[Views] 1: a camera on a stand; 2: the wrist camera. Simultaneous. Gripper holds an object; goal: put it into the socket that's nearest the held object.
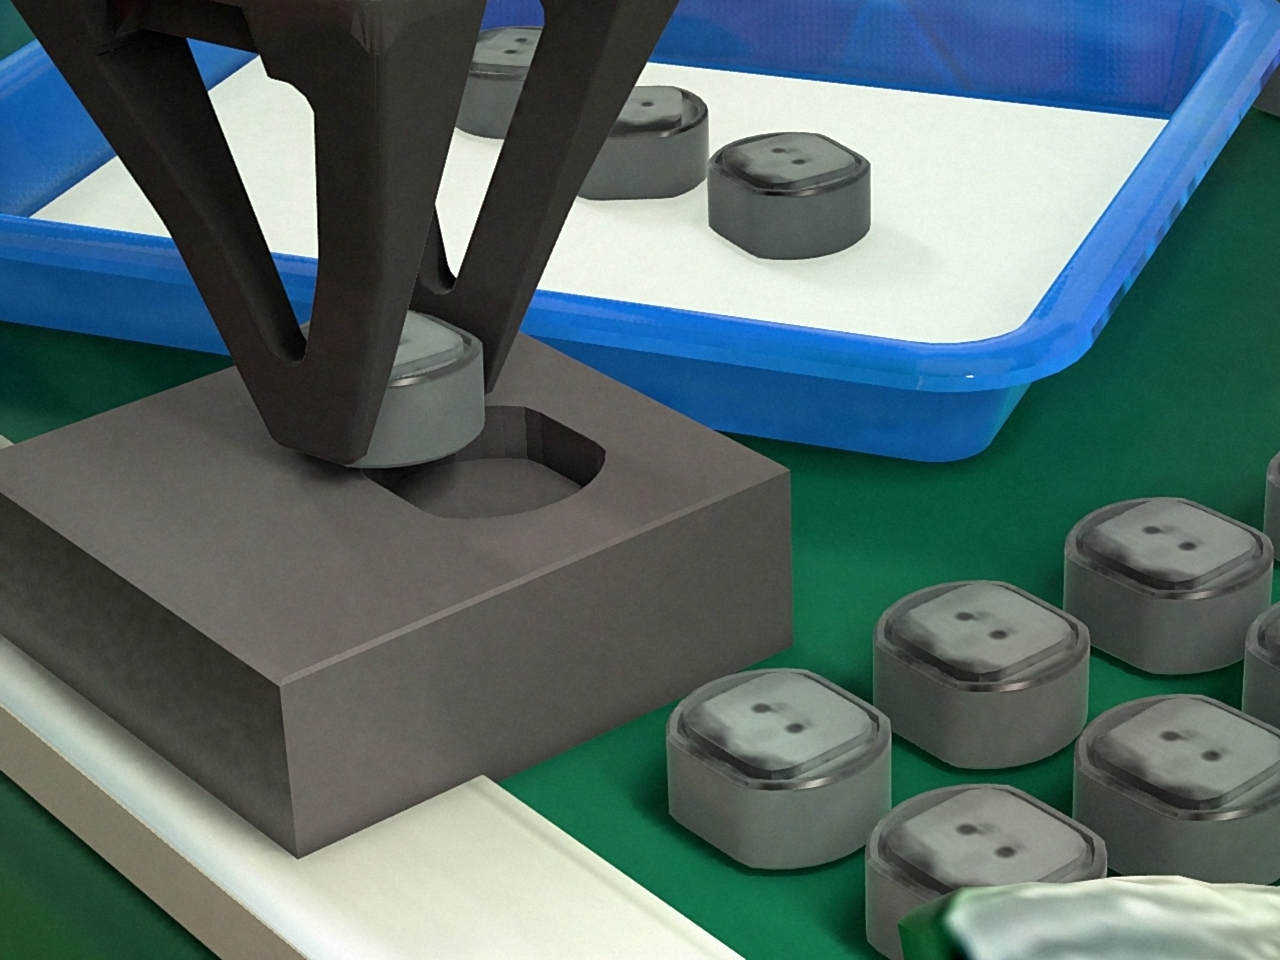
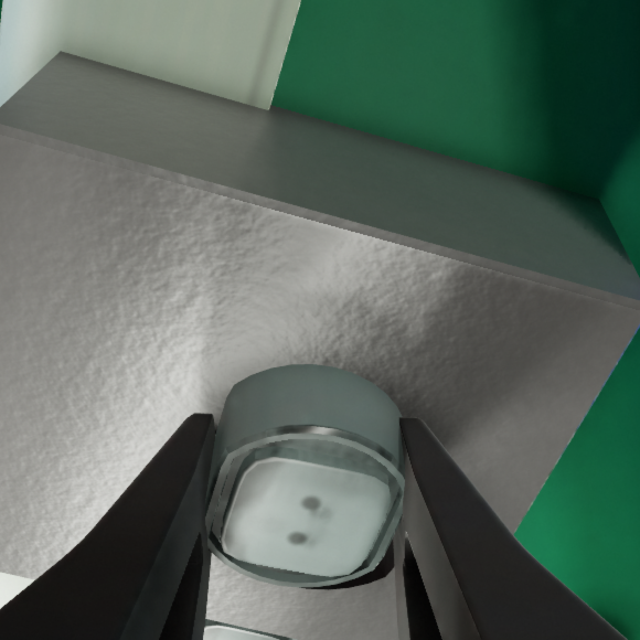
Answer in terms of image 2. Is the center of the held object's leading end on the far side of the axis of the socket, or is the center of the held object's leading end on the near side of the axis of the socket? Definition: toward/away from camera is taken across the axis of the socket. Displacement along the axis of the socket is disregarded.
Near side
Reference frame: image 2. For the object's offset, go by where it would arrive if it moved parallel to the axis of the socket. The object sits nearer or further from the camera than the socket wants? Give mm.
Nearer, 16.2 mm.
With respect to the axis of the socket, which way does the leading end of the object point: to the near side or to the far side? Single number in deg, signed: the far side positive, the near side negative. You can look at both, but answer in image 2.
+1
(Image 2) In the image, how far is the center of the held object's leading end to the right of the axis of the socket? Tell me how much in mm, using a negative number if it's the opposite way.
-2.4
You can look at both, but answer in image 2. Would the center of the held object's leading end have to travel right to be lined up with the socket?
Yes
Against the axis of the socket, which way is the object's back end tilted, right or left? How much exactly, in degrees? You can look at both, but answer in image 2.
Right, 4°
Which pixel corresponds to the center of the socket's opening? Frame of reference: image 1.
(483, 460)
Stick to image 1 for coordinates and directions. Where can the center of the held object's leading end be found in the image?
(383, 430)
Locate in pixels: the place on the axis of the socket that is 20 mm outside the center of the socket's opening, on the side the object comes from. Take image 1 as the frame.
(474, 325)
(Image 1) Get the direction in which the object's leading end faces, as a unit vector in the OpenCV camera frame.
[0.01, 0.91, 0.41]
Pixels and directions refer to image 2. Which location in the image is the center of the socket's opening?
(314, 517)
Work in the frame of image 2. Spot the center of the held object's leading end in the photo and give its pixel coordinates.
(304, 439)
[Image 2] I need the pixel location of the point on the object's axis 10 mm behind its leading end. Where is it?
(304, 496)
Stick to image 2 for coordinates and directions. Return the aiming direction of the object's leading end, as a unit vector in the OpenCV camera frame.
[-0.01, -0.48, 0.88]
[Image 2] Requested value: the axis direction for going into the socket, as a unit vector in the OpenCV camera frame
[0.05, -0.49, 0.87]
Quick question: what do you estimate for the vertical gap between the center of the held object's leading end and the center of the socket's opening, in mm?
0.7 mm
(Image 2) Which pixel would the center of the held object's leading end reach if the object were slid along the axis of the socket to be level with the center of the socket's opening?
(305, 435)
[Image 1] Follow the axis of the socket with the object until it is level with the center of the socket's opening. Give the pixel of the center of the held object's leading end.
(383, 435)
